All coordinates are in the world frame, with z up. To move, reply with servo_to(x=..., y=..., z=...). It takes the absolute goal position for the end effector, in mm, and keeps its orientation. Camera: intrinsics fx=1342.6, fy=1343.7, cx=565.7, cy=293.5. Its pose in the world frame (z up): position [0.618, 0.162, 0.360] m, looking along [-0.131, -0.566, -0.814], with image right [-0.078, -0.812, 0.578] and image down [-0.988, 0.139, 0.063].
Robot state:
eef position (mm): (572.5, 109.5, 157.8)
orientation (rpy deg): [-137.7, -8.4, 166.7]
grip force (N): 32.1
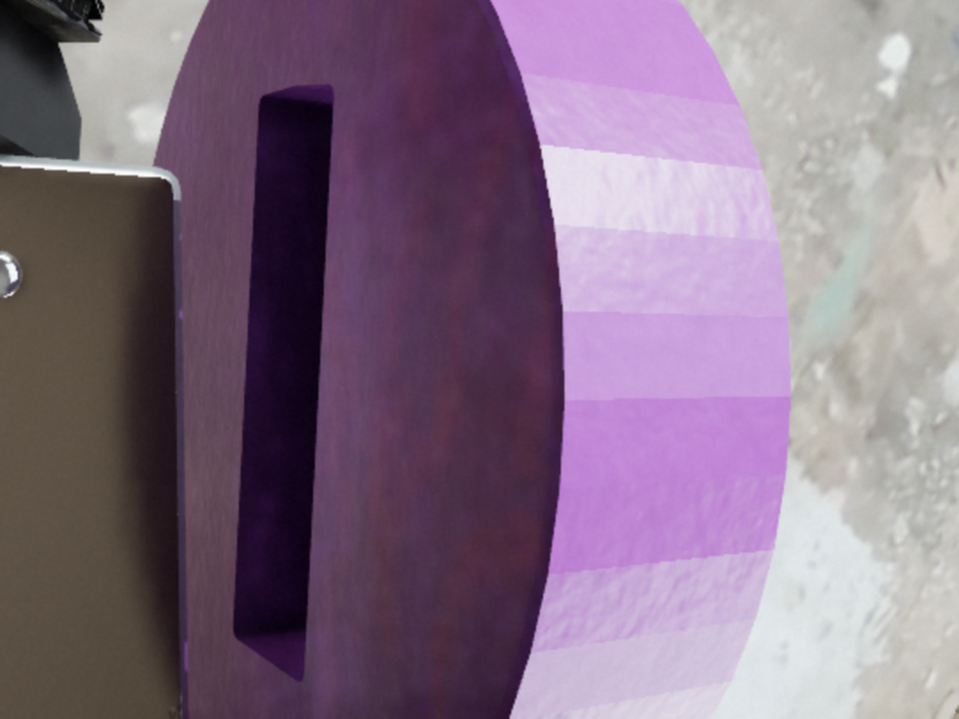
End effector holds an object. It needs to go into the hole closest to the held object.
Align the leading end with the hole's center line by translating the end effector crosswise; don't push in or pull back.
servo_to(x=584.6, y=107.4, z=158.7)

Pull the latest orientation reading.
[-137.7, -8.4, 166.7]
